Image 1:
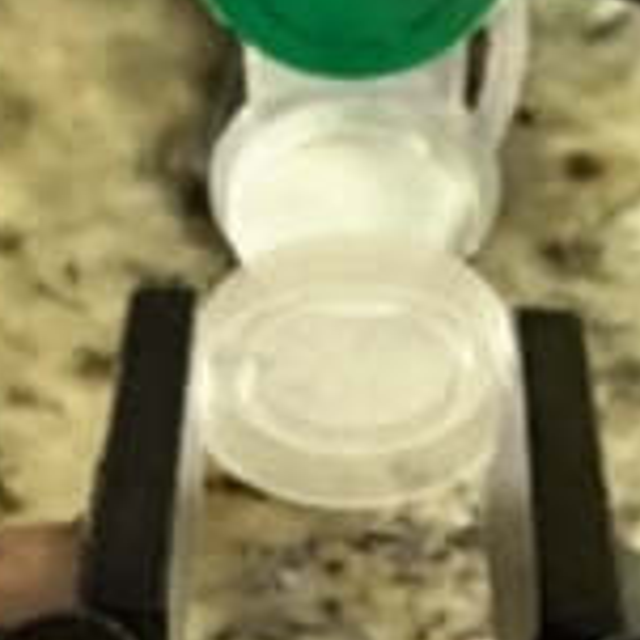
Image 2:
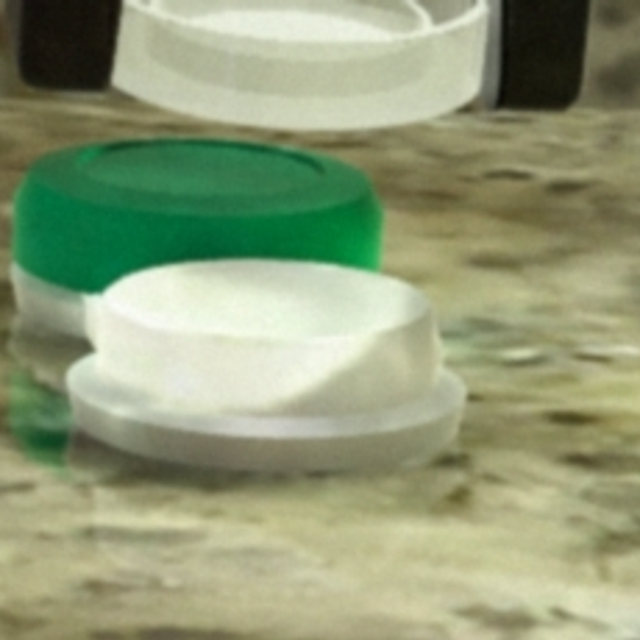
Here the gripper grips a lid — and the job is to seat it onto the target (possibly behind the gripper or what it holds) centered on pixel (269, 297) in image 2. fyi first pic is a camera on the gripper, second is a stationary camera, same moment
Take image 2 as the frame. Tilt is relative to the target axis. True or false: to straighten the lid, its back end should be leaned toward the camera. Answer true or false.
false
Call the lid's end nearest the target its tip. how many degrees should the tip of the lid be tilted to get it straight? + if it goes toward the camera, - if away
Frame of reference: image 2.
+6°
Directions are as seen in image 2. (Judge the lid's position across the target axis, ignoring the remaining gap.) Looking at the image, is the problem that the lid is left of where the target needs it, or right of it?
It's right of it.
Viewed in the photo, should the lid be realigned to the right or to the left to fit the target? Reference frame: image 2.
Left
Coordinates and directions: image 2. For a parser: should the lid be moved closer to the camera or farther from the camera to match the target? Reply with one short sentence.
It should be moved farther from the camera.
